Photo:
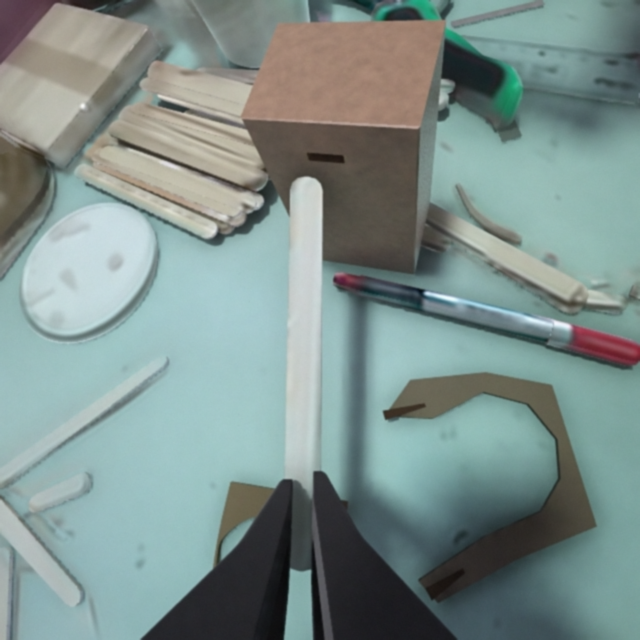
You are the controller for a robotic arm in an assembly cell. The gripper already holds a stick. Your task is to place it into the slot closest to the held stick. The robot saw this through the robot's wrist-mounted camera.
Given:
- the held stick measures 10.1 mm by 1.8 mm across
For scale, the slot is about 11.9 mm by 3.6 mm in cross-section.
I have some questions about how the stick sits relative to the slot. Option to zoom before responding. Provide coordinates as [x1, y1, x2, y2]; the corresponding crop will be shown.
[230, 110, 430, 310]
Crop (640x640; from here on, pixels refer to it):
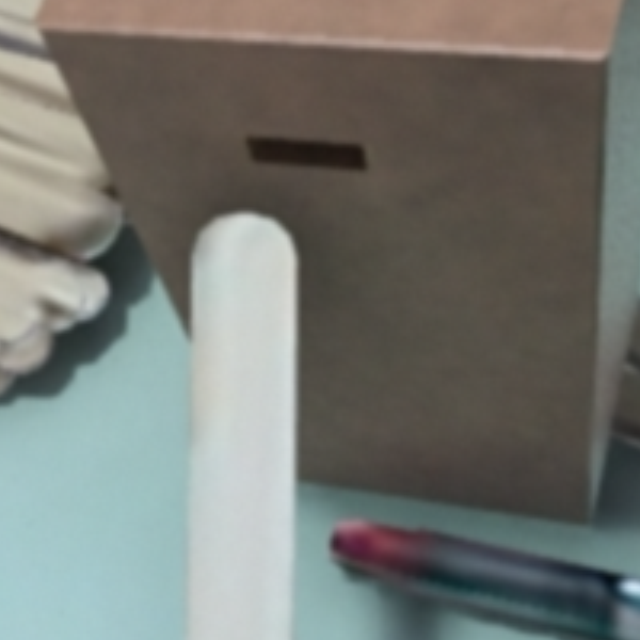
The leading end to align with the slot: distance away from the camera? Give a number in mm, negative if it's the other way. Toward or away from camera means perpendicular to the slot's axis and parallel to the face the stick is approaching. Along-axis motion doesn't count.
-5.3
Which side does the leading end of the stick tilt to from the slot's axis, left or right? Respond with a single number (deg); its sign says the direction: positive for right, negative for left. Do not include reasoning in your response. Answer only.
-16
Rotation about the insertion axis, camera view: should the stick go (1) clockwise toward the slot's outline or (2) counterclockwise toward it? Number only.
2
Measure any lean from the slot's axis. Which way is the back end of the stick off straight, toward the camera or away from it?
Away from the camera, by 3°.
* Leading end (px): (244, 217)
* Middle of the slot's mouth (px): (306, 153)
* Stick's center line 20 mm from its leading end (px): (242, 409)
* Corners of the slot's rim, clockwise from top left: (243, 135), (362, 144), (368, 171), (252, 161)
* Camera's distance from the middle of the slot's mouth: 13.2 cm
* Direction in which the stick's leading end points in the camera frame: [0.01, -0.98, 0.18]
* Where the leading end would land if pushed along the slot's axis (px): (259, 172)
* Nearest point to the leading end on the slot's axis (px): (291, 199)
